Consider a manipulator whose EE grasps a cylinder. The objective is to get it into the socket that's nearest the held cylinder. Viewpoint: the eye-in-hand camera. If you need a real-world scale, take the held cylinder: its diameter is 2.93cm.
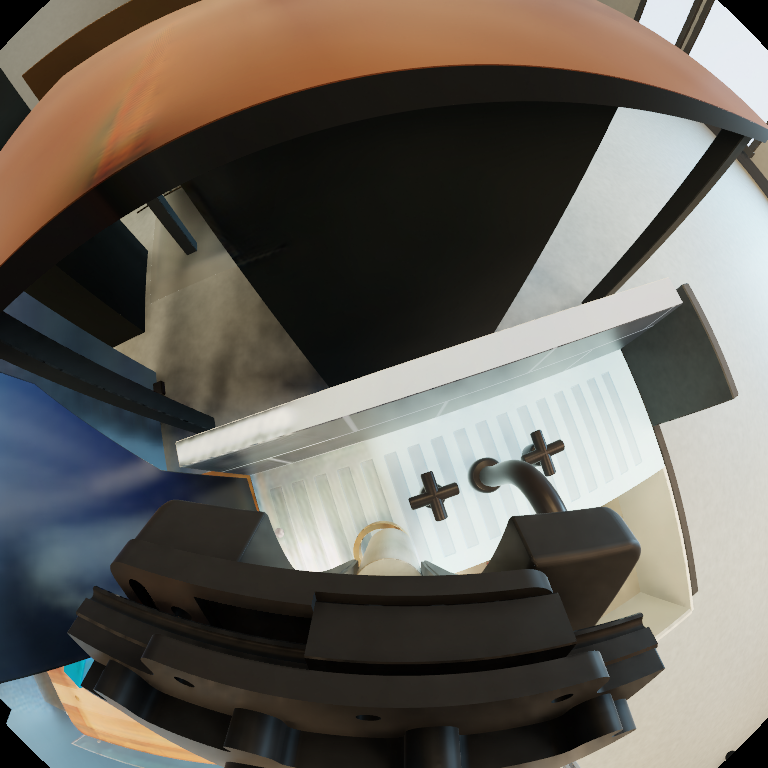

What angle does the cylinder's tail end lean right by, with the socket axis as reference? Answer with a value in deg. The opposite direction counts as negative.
0
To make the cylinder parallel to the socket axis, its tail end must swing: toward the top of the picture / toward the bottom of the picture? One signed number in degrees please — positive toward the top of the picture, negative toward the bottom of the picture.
1
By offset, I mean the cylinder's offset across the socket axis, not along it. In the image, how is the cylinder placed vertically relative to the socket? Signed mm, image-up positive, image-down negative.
+4.2 mm
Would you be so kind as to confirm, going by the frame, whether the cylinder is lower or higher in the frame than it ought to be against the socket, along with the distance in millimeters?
Higher, 4.2 mm
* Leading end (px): (390, 550)
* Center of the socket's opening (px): (382, 551)
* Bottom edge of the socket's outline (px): (382, 573)
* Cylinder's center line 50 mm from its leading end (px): (389, 569)
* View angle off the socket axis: 11°
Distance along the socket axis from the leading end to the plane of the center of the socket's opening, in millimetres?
Hard to tell when looking along the axis: roughly 12 to 38 mm. A side view would settle it.
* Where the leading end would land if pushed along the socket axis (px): (390, 545)
